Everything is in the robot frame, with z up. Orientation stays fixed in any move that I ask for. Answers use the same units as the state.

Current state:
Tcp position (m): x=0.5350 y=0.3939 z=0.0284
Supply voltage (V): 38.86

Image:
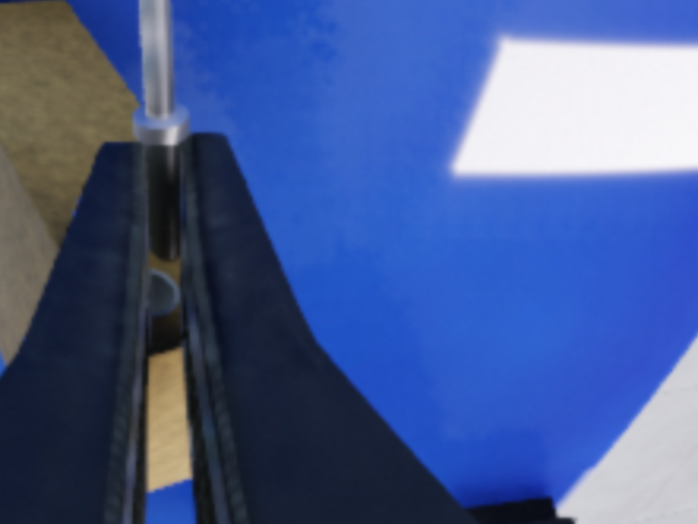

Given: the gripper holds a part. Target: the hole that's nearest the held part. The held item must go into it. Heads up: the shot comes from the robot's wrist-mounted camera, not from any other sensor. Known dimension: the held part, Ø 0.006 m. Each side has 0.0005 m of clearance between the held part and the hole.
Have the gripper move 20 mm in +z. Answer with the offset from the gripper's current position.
x=0.0000 y=0.0000 z=0.0200
